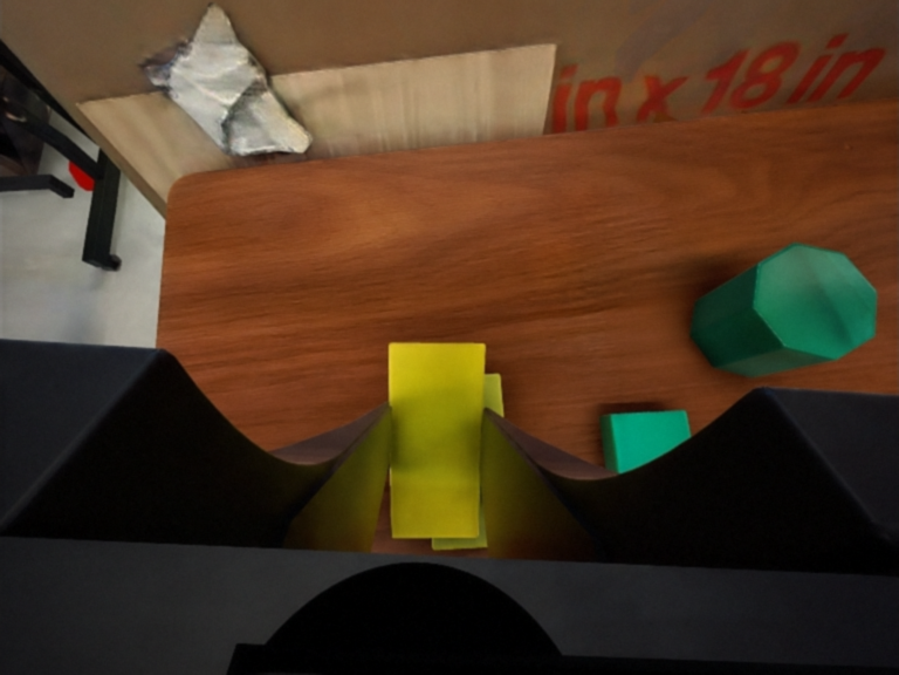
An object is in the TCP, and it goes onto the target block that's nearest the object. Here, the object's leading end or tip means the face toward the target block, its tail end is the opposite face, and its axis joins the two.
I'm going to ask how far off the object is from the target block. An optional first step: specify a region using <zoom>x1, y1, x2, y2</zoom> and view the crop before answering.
<zoom>240, 210, 650, 620</zoom>
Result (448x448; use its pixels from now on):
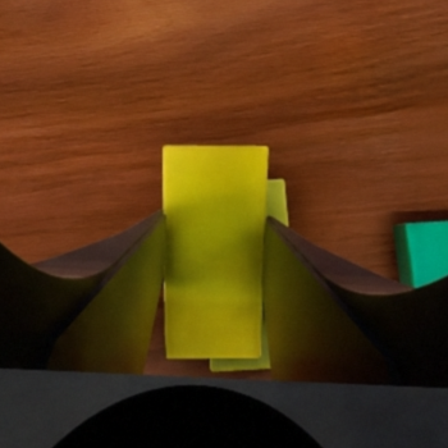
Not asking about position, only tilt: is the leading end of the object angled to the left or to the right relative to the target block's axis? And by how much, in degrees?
4 degrees left
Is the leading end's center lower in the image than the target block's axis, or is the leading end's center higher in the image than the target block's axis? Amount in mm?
5.0 mm higher
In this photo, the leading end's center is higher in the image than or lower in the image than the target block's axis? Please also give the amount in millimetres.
5.0 mm higher
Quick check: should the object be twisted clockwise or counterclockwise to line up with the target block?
counterclockwise
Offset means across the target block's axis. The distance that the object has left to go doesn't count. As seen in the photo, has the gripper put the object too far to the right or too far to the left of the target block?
It has put it too far to the left.
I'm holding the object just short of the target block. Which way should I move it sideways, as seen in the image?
Right.
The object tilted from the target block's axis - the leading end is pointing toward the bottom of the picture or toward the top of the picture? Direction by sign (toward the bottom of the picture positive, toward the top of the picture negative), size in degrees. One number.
0
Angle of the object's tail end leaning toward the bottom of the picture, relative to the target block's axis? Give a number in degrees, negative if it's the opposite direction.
0
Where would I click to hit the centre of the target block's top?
(248, 270)
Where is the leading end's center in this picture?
(214, 255)
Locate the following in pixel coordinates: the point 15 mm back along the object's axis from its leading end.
(215, 255)
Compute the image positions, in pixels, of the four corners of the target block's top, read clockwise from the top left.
(200, 182), (285, 177), (302, 368), (208, 373)
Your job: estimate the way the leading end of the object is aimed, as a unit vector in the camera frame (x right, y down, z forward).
[-0.04, 0.25, 0.97]
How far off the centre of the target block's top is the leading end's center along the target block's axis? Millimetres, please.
Unclear from nearly end-on: about 4 to 20 mm. A side view would help.
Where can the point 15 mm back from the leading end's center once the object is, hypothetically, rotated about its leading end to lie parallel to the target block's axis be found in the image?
(211, 256)
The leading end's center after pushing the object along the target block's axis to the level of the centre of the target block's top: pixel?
(216, 255)
